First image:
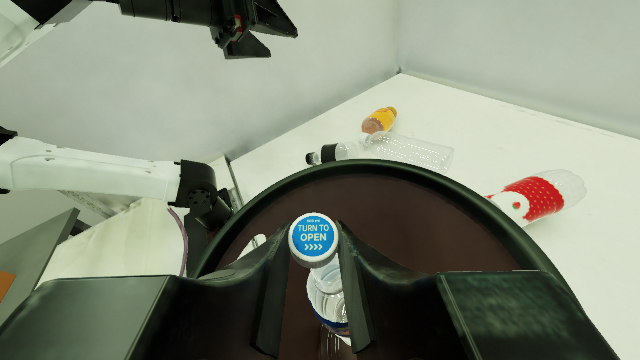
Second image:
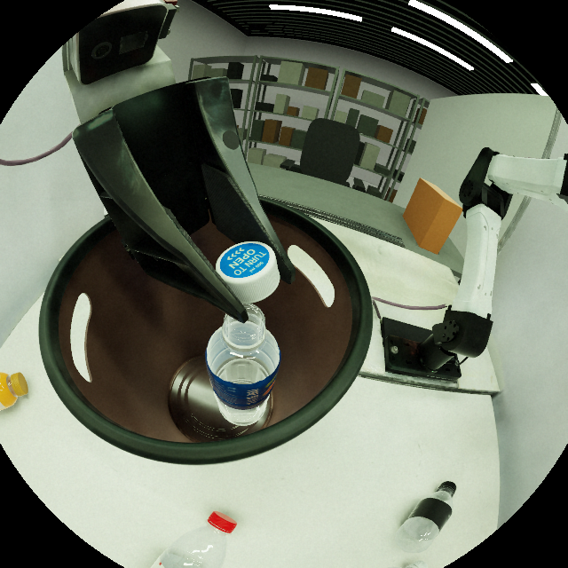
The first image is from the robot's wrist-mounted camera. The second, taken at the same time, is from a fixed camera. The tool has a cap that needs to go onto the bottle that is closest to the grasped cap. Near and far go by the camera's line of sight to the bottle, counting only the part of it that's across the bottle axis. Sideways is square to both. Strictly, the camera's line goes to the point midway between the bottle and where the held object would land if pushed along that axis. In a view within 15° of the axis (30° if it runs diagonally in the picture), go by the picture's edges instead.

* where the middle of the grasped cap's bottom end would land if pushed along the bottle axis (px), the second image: (246,317)
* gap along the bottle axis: 32.7 mm
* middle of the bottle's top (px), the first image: (326,265)
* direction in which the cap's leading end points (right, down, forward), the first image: [0.00, 0.57, 0.82]
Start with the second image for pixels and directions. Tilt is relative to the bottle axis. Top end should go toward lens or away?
away
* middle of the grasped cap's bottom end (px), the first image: (313,243)
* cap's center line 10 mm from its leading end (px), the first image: (313,237)
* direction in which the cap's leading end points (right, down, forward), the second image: [0.11, 0.66, 0.74]
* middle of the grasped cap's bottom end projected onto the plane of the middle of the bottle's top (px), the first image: (325,263)
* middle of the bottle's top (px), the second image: (244,316)
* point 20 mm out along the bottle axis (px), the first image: (319,254)
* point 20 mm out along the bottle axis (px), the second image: (246,295)
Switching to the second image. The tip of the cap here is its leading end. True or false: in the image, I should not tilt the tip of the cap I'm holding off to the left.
False
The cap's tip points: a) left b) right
b
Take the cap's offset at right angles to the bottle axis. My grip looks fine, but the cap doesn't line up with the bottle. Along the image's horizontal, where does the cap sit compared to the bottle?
To the right of it.
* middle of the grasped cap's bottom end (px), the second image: (250,280)
